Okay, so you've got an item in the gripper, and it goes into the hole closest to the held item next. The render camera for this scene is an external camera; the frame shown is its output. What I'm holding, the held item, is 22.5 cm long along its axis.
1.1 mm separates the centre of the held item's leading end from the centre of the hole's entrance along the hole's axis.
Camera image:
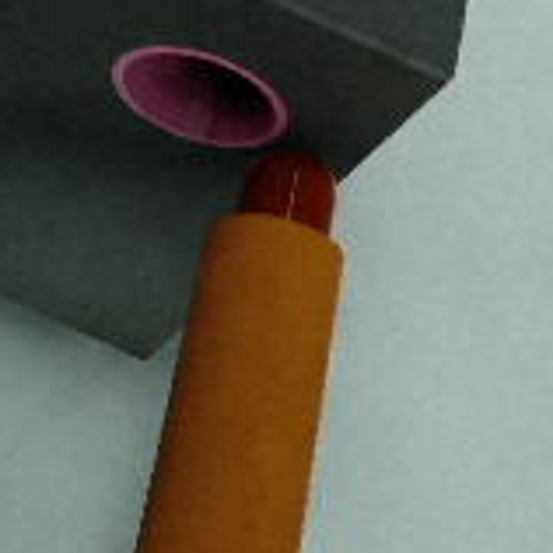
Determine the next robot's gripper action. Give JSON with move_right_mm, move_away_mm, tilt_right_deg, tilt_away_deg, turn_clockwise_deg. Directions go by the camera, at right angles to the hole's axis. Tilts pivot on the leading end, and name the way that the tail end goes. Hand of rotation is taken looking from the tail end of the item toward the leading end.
{"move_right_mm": -8.3, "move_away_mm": -3.5, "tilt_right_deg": -2, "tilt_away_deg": 0, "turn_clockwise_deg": 0}
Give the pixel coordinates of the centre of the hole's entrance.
(198, 98)
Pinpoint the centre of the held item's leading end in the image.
(294, 164)
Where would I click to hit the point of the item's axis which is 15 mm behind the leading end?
(260, 334)
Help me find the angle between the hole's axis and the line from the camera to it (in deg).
55
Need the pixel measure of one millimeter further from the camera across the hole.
7.5
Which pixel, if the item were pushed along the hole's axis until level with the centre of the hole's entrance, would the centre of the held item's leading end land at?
(296, 153)
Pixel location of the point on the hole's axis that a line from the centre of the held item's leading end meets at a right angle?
(195, 109)
